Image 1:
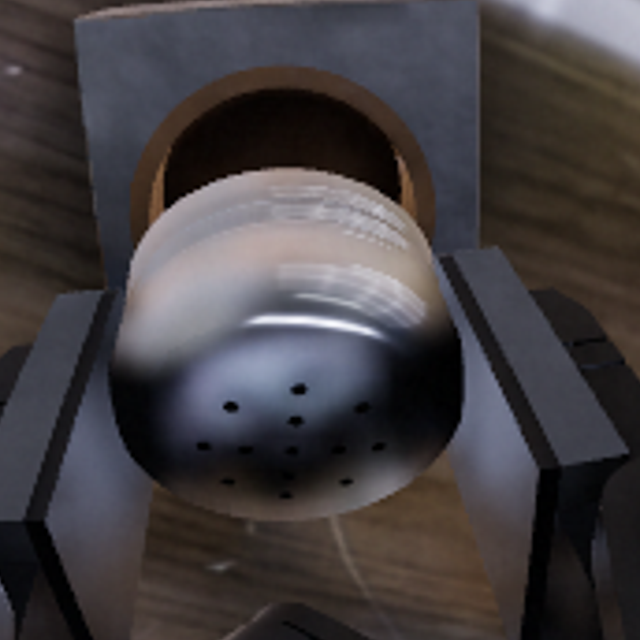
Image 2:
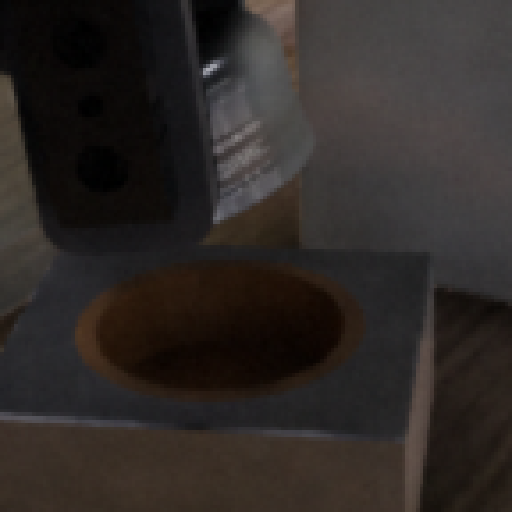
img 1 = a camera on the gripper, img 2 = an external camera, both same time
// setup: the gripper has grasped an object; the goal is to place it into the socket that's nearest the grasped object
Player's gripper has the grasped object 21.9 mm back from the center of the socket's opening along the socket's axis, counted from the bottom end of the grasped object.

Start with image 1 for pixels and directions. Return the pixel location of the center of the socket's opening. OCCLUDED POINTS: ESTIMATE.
[282, 219]

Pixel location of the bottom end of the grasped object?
[282, 296]

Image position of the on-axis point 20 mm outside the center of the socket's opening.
[284, 275]

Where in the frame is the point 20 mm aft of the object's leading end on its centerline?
[292, 444]

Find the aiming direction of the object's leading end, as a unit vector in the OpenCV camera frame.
[-0.07, -0.62, 0.79]

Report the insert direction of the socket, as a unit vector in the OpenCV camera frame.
[-0.04, -0.32, 0.95]

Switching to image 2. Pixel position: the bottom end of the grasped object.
[200, 183]

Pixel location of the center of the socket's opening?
[219, 324]

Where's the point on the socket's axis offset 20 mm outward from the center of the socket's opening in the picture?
[213, 196]

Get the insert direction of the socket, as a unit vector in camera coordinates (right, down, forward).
[0.04, 0.90, 0.44]

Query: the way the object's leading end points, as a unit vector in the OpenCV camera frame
[0.37, 0.85, 0.37]

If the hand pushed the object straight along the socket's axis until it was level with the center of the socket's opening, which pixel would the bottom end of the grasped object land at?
[208, 323]

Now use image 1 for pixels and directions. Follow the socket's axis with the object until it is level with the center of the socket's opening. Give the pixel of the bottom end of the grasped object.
[281, 231]

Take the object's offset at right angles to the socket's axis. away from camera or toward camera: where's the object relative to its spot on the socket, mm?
away from camera, 1.7 mm

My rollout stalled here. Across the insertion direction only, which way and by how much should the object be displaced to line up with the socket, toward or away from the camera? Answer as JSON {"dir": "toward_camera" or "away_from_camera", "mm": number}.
{"dir": "toward_camera", "mm": 1.7}

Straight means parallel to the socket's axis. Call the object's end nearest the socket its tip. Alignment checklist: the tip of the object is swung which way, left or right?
left

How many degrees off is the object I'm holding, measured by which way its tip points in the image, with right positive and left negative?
-2°

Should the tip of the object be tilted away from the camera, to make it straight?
Yes

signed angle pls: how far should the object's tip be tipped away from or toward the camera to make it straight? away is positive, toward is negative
+19°

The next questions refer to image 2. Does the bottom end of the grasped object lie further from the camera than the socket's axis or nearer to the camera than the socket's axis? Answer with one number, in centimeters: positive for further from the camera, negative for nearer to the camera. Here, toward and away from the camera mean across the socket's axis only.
0.06

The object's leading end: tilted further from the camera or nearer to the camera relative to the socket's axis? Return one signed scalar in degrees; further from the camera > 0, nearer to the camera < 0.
-3

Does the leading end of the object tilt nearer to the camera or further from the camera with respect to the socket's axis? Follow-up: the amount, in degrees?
Nearer, 3°

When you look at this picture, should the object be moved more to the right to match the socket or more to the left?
right
